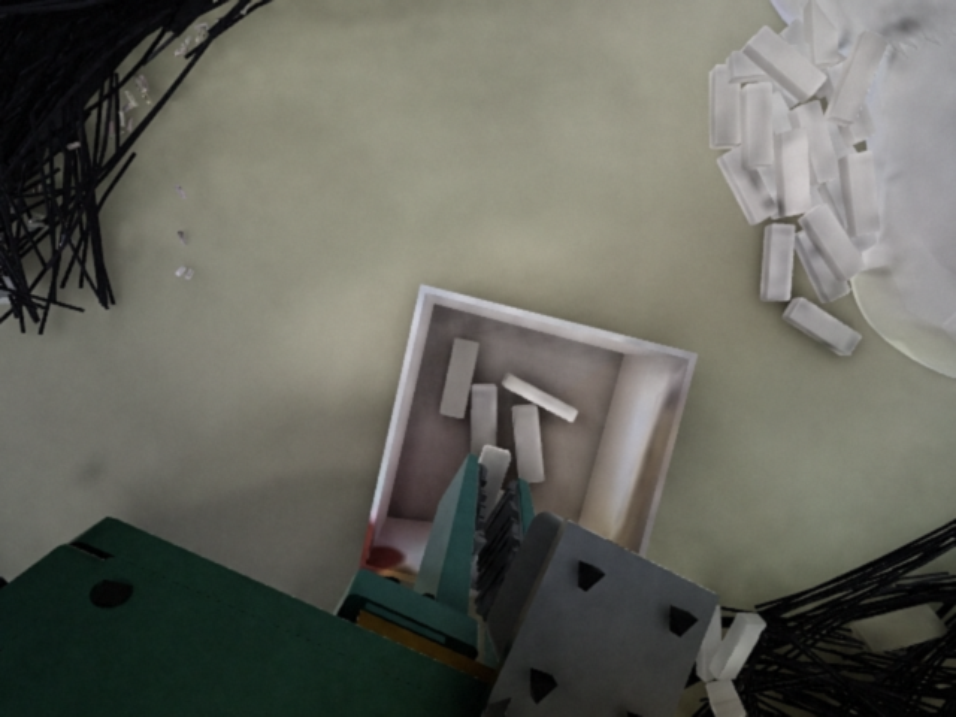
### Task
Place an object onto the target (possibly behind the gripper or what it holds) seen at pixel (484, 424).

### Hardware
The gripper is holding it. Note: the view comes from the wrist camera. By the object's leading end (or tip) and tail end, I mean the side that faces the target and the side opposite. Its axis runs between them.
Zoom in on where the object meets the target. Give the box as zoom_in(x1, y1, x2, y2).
zoom_in(360, 380, 620, 640)
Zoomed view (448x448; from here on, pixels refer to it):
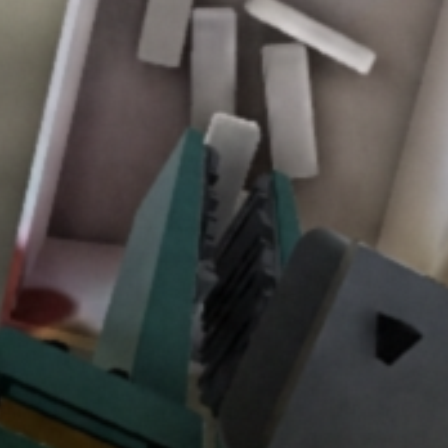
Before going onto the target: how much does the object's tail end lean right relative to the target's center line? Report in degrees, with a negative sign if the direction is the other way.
0
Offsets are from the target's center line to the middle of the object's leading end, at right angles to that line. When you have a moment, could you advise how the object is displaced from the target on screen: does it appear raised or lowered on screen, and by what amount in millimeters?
Lowered, 20.9 mm
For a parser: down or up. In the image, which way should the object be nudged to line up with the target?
up
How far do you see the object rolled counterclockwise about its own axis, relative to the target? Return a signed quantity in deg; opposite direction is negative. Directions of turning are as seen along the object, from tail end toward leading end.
-16
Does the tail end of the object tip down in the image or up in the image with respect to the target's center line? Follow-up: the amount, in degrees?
down, 10 deg
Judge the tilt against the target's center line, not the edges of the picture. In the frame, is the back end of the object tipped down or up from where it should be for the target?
down
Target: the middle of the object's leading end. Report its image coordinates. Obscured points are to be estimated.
(215, 180)
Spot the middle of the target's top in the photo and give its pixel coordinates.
(214, 77)
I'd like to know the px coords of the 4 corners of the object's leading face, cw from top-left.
(214, 110), (259, 122), (216, 248), (172, 236)
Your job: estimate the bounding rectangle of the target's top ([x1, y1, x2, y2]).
[191, 10, 236, 144]
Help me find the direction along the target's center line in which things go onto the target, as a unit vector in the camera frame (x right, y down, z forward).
[-0.03, -0.04, 1.00]
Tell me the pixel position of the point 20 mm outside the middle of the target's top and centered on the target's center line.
(218, 95)
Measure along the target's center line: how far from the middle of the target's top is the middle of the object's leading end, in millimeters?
Unclear when looking along the axis: probably 5 to 25 mm. A look from the side would settle it.
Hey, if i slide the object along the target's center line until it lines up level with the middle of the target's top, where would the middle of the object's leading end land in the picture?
(213, 163)
